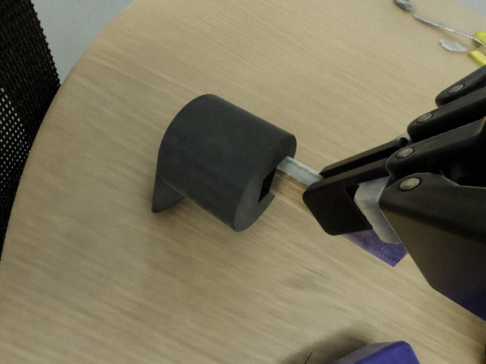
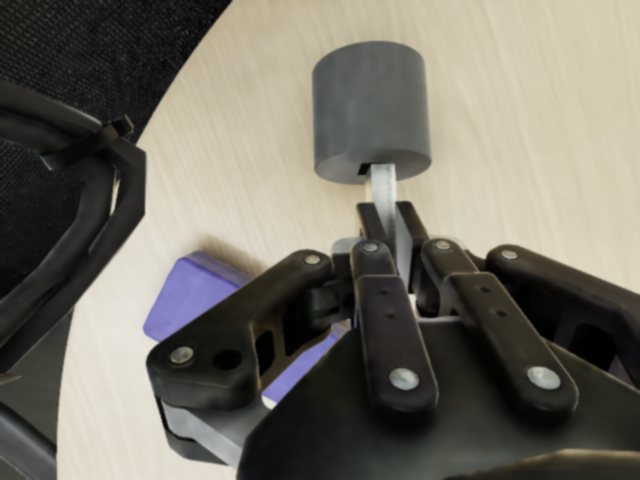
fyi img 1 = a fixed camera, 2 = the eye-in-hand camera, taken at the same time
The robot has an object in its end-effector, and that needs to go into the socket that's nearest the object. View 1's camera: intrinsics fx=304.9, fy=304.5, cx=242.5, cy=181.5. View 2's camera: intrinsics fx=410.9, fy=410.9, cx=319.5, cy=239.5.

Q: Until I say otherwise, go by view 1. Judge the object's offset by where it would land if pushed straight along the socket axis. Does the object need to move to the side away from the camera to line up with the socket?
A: Yes
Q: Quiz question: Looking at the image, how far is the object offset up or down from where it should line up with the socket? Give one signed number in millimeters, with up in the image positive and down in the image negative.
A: +6.9 mm
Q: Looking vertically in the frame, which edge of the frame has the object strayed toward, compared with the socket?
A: The top edge
